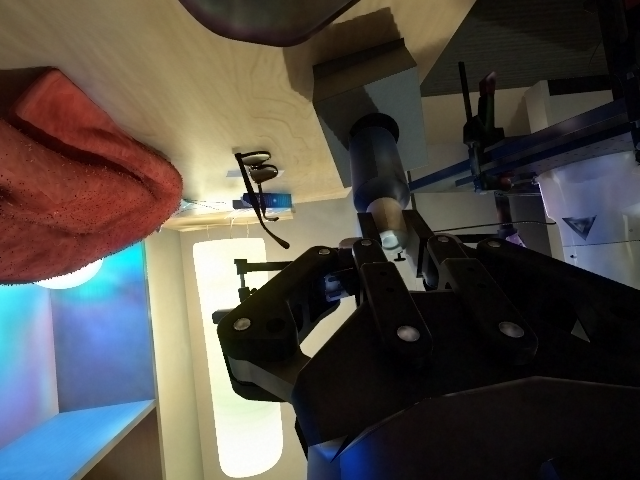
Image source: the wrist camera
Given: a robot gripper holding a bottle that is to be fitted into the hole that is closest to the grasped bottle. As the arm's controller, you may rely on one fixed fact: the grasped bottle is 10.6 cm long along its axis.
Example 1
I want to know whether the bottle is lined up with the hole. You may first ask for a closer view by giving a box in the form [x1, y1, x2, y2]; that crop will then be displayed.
[270, 80, 490, 300]
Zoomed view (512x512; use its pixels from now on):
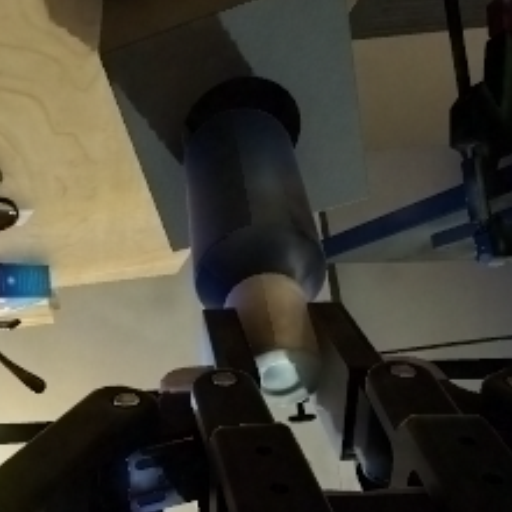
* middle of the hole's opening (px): (240, 133)
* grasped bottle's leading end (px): (236, 155)
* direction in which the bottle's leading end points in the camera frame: [0.01, -0.71, 0.70]
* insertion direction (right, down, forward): [0.02, -0.72, 0.69]
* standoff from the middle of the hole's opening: 3.0 mm
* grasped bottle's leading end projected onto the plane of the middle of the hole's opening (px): (235, 151)
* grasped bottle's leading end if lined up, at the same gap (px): (241, 137)
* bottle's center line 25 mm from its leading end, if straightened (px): (244, 196)
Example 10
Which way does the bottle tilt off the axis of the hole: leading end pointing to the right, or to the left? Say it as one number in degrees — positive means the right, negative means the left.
-1
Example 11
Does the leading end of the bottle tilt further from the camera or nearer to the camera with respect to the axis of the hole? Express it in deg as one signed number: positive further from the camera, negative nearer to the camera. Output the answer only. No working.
+1
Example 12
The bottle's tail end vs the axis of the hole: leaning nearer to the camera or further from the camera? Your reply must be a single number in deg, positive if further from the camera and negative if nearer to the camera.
-1
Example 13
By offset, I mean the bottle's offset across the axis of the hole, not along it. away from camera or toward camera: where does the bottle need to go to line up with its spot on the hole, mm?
toward camera, 5.9 mm
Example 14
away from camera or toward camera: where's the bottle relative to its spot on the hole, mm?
away from camera, 5.9 mm
